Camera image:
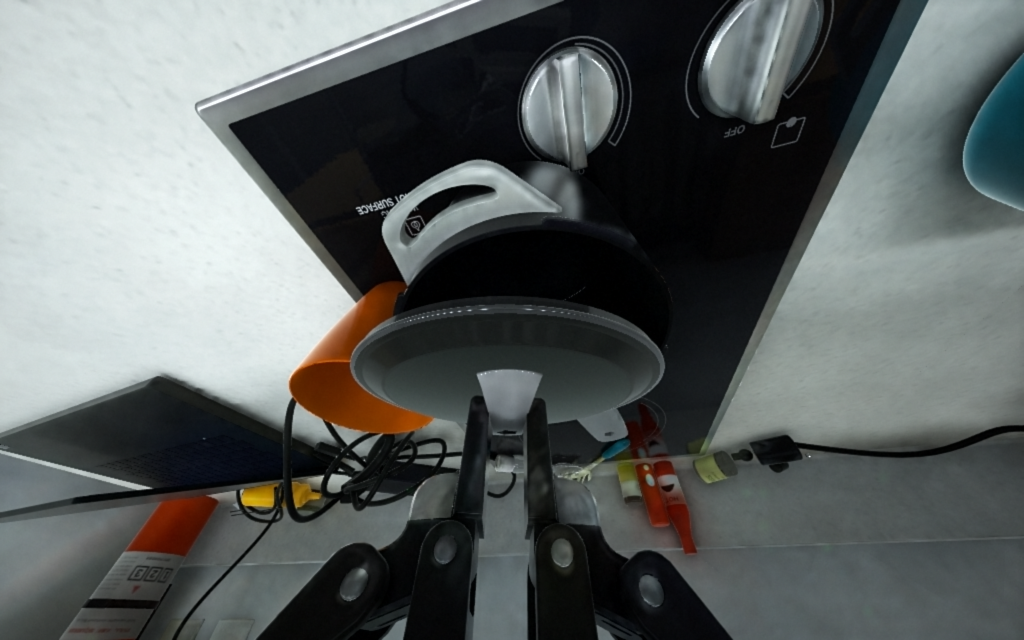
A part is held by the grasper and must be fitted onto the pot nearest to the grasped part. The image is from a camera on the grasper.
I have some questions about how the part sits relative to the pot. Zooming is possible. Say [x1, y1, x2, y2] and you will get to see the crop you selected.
[240, 40, 810, 610]
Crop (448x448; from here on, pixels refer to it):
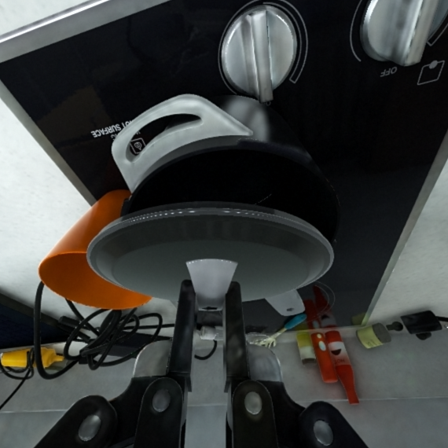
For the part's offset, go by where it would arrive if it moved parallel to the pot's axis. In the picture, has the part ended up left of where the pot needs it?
Yes
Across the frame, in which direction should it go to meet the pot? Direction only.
right
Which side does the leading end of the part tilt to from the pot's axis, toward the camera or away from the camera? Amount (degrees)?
toward, 13.2 degrees
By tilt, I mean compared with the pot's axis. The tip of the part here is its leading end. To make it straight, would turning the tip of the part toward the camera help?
No
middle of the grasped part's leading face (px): (210, 265)
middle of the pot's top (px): (230, 241)
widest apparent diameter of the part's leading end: 233 px
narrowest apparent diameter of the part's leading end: 92 px
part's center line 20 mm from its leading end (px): (210, 306)
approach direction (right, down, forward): [0.00, -0.70, 0.71]
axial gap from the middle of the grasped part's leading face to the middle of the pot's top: 0.015 m
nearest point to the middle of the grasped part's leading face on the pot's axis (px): (231, 264)
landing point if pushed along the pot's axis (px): (211, 242)
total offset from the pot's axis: 0.011 m
